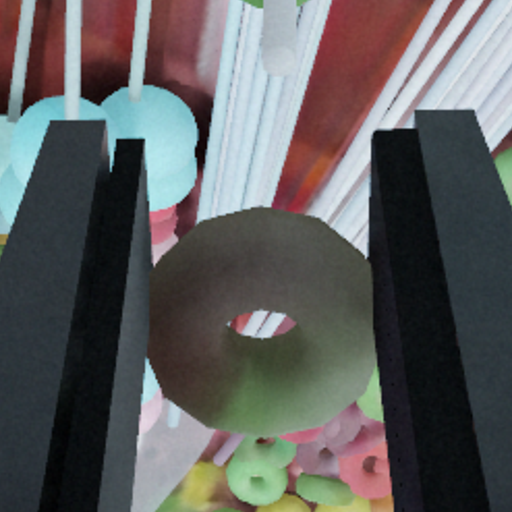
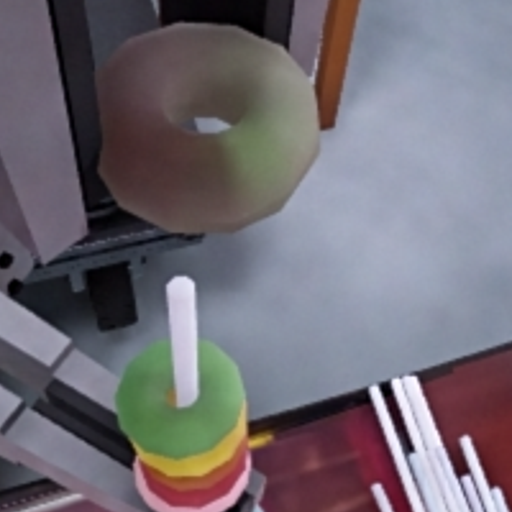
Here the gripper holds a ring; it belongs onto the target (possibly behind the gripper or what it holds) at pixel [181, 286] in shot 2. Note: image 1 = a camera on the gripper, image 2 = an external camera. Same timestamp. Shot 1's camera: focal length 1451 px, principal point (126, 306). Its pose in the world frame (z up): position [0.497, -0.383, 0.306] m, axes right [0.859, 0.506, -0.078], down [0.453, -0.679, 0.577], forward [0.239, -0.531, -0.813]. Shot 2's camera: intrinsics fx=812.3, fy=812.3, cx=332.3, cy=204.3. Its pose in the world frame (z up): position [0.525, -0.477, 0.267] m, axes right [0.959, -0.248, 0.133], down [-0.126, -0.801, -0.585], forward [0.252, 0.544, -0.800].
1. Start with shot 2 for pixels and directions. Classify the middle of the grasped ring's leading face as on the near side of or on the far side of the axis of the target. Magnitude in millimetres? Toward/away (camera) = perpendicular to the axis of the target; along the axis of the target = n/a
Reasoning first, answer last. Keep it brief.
Shot 2: leading end at (203, 156), target at (181, 286)
Shot 1: leading end at (261, 294), target at (279, 62)
Let g be the gap along the axis, d the offset away from shot 2's camera, and s the offset to the right in shot 2
s ≈ 2.2 mm
In shot 2 it looks 10.4 mm out along the axis: 0.5 g + 0.86 d - 0.02 s = 10.4
In shot 1 it looks 17.2 mm out along the axis: 0.43 g - 0.66 d + 0.61 s = 17.2
Solving: g = 29.3 mm, d = -4.9 mm
Final answer: Near side, 4.9 mm

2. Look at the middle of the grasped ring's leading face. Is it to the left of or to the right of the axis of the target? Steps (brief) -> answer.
Leading end at (203, 156), target at (181, 286)
Gap along the axis ≈ 29.1 mm
Pushed straight on, it lands at (202, 324)
Its miss has a component of 20.3 px right
Scale that way ≈ 9.13 px/mm
Offset = 20.3 / 9.13 = 2.2 mm
Final answer: Right

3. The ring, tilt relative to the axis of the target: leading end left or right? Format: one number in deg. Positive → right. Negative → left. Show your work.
Leading end at (203, 156)
10 mm back along its center line: (205, 67)
If it were straight, that would be at (204, 67)
The difference has a component of 1.3 px right
At about 14.22 px/mm, that's 1.3 / 14.22 = 0.1 mm
Its back end leans asin(0.1 / 10) = 1° that way, so its leading end points left
Final answer: -1

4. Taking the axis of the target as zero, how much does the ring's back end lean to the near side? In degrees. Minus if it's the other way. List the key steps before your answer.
Leading end at (203, 156)
10 mm back along its center line: (205, 67)
If it were straight, that would be at (204, 67)
The difference has a component of 0.3 px to the far side
At about 10.04 px/mm, that's 0.3 / 10.04 = 0.0 mm
Its back end leans asin(0.0 / 10) = 0° that way
Final answer: 0
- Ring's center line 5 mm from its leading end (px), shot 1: (262, 334)
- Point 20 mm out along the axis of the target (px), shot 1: (281, 174)
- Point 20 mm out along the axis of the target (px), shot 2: (177, 178)
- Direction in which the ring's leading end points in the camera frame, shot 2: [-0.14, 0.59, 0.80]
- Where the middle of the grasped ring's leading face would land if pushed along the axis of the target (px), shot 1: (262, 113)

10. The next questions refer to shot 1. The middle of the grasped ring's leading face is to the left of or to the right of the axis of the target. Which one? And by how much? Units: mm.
Left, 1.6 mm

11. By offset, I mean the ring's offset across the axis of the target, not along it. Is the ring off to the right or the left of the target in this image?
The left

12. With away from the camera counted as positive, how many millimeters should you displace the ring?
-5.1 mm

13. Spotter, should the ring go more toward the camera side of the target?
Yes
